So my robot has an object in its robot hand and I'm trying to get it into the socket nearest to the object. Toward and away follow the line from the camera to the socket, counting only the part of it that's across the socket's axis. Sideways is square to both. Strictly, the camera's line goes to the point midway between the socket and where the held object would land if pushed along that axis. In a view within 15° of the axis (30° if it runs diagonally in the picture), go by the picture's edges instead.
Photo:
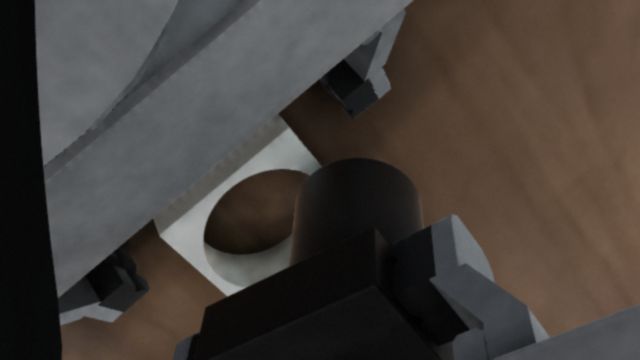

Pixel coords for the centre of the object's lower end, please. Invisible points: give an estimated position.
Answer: (358, 208)

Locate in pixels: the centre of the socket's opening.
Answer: (271, 231)

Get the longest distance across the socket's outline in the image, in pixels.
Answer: 138 px

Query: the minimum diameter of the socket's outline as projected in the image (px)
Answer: 110 px

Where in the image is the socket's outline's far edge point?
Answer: (303, 272)

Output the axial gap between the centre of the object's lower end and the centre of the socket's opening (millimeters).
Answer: 12.6 mm

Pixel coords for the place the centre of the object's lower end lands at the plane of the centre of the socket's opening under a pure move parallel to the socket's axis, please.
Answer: (341, 187)

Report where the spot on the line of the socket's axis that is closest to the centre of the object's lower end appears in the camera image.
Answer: (285, 253)

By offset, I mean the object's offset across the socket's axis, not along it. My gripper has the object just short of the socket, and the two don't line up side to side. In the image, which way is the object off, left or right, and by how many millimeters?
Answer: Right, 24.4 mm

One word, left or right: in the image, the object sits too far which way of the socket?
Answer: right

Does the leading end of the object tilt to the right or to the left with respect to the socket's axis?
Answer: Right

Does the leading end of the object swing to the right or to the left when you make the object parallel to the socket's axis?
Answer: Left
